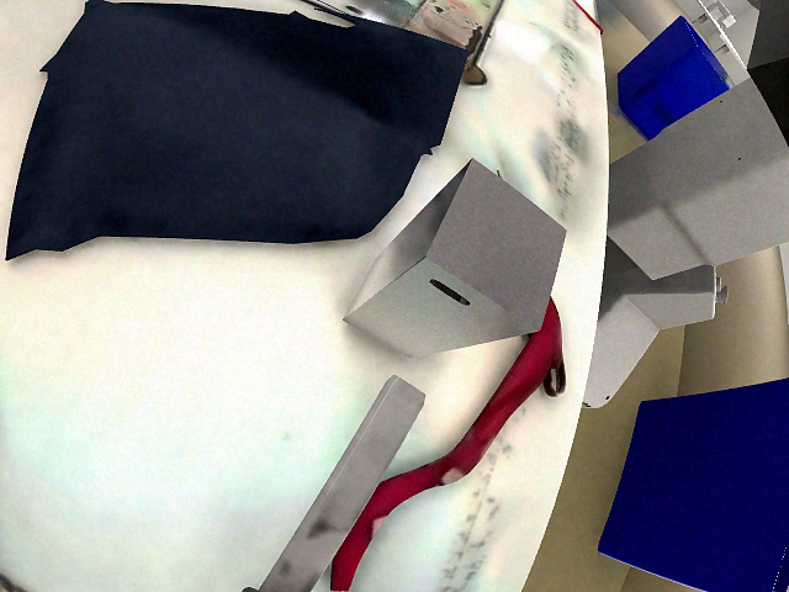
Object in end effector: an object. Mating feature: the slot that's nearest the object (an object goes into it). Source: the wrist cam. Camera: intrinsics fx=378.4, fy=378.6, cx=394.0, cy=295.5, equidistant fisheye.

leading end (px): (410, 384)
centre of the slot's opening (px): (450, 292)
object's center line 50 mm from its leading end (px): (306, 557)
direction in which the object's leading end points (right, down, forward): [0.49, -0.79, 0.36]
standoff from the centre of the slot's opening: 26.7 mm
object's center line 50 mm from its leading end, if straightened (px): (322, 564)
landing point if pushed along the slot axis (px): (450, 294)

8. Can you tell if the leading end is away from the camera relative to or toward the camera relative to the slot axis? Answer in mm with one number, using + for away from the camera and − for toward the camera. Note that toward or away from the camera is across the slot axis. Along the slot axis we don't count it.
0.7

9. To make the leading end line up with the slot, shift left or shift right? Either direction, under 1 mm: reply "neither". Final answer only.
neither
